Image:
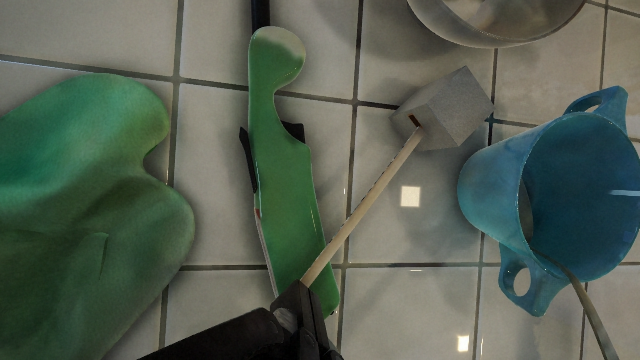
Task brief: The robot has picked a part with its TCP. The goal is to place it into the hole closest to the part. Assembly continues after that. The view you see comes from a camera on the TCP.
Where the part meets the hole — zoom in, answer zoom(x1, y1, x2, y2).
zoom(350, 90, 450, 190)
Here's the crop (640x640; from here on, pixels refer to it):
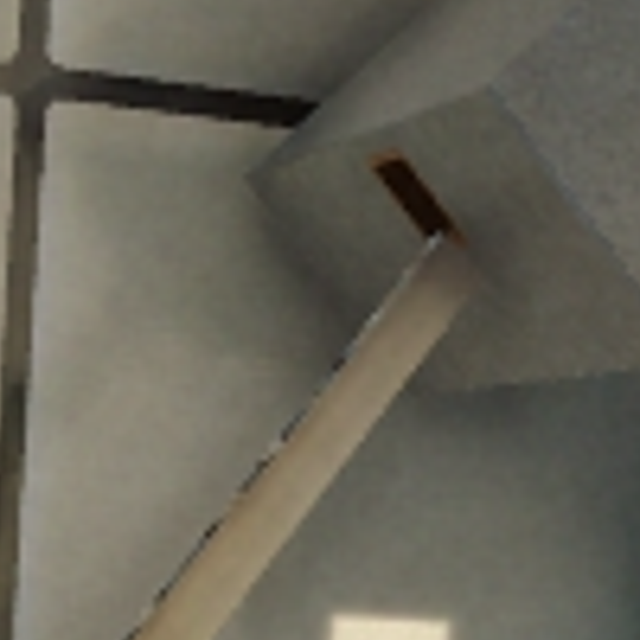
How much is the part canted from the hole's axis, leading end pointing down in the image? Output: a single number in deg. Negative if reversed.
-8
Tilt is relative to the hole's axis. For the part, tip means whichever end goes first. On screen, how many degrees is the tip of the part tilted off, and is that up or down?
8°, up
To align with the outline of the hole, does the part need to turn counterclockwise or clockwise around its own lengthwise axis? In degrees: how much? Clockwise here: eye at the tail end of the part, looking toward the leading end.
Unclear from this view: probably between 36° clockwise and 8° counterclockwise. A closer look or another angle would help.
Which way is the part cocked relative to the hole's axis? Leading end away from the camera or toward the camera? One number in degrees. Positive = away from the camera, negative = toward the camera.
2
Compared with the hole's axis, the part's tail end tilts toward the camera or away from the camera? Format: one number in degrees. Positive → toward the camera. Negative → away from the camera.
2
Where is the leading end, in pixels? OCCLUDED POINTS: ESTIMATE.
(461, 254)
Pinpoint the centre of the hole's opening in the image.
(417, 201)
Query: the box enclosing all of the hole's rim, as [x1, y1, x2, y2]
[372, 156, 463, 246]
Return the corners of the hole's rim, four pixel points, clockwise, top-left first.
(372, 166), (401, 156), (463, 238), (432, 246)
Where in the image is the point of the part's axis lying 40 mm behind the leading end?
(223, 564)
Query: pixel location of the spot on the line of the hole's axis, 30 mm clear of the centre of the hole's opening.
(206, 403)
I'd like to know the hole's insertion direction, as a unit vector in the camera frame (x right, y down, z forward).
[0.72, -0.67, 0.16]
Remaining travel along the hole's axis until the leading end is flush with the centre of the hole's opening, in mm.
1.1 mm
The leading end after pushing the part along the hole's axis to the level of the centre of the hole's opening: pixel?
(468, 247)
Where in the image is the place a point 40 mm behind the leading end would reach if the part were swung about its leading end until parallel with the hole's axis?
(176, 530)
